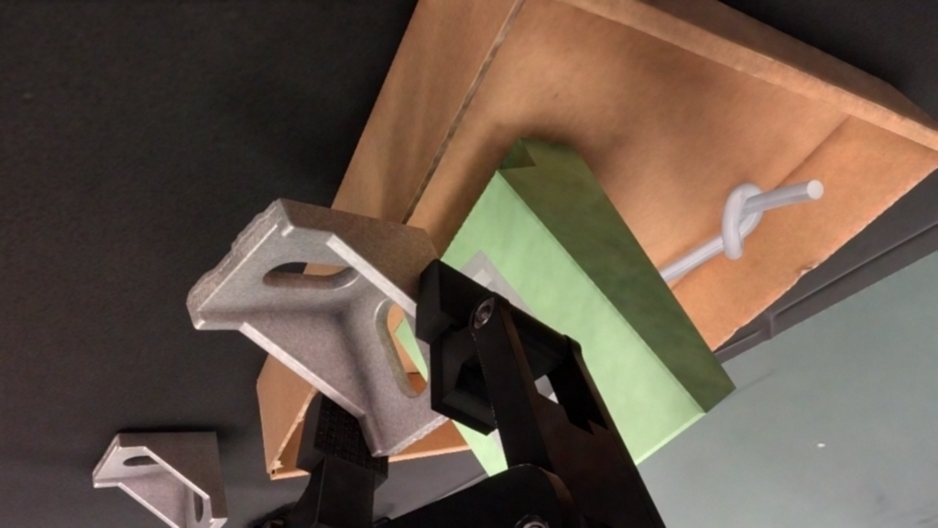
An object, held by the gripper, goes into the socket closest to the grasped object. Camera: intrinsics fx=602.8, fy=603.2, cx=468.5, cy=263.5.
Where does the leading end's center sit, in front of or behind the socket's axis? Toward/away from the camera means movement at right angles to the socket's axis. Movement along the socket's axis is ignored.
in front
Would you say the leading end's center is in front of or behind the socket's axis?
in front
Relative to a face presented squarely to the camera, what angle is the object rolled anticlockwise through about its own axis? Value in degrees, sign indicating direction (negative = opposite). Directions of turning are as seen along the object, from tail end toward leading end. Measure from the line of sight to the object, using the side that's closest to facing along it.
29
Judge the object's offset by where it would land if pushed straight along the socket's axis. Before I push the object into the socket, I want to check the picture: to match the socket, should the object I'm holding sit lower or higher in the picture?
lower
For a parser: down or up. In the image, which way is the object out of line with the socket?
up
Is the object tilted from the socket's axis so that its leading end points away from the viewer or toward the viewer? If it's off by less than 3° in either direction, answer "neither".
away
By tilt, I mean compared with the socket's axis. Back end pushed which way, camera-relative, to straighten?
Away from the camera.
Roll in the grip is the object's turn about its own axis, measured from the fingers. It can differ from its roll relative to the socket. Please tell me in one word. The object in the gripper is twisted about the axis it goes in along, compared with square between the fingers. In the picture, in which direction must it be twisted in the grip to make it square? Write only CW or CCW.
CCW
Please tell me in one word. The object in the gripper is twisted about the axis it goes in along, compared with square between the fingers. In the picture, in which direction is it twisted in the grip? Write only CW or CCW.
CW
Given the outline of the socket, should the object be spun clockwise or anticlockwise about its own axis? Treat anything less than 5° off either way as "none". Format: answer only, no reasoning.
anticlockwise
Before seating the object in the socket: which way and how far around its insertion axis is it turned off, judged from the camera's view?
clockwise 8°
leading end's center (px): (414, 336)
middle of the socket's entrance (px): (492, 352)
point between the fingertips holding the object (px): (403, 366)
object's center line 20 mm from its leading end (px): (347, 337)
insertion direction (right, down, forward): [0.69, -0.17, 0.70]
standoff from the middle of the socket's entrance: 43.3 mm
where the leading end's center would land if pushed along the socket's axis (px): (532, 296)
